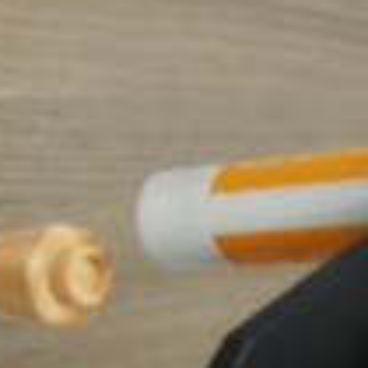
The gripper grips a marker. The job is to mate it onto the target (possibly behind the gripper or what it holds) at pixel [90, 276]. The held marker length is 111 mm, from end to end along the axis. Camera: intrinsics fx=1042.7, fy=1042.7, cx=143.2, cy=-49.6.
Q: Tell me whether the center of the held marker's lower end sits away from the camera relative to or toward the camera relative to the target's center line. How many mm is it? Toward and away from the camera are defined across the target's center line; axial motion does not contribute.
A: Away, 8.3 mm
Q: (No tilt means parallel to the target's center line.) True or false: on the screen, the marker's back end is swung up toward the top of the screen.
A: True
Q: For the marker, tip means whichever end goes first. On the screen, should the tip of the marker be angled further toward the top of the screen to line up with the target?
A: Yes
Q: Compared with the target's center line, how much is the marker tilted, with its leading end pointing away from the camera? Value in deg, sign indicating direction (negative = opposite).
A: -8.2
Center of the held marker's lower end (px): (166, 220)
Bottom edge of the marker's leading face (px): (168, 270)
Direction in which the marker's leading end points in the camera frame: [-0.76, 0.23, 0.61]
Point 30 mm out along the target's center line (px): (205, 278)
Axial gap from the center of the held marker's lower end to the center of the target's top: 11.8 mm
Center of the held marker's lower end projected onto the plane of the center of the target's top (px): (124, 222)
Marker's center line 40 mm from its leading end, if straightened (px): (339, 213)
